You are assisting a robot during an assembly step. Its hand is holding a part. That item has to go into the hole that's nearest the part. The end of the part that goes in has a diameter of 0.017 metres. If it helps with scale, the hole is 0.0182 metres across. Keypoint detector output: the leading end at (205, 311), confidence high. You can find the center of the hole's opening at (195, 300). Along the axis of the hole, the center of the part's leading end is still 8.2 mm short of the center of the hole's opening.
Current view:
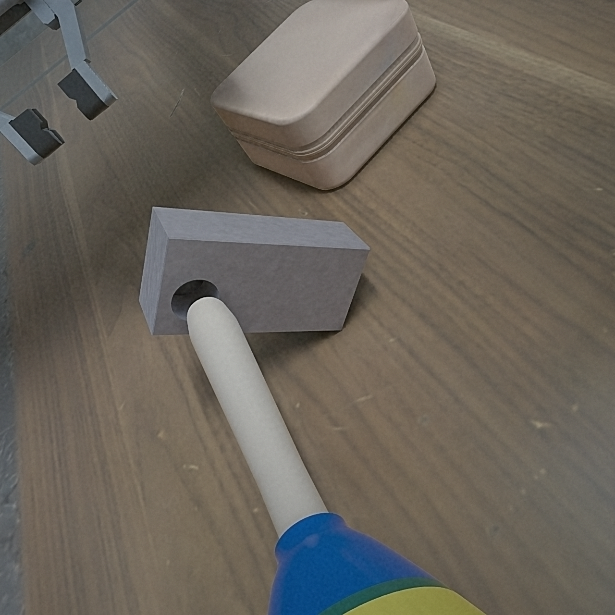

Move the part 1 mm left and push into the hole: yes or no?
No. Tilt the part's back end 5.6 degrees to the far side, pivoting on its leading end. Then make that move, and push it straight in.
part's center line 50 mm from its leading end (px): (243, 395)
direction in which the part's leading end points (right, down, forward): [-0.36, -0.49, 0.80]
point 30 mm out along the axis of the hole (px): (220, 349)
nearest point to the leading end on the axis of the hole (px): (201, 313)
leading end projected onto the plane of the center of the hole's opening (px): (199, 299)
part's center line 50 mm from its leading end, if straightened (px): (253, 404)
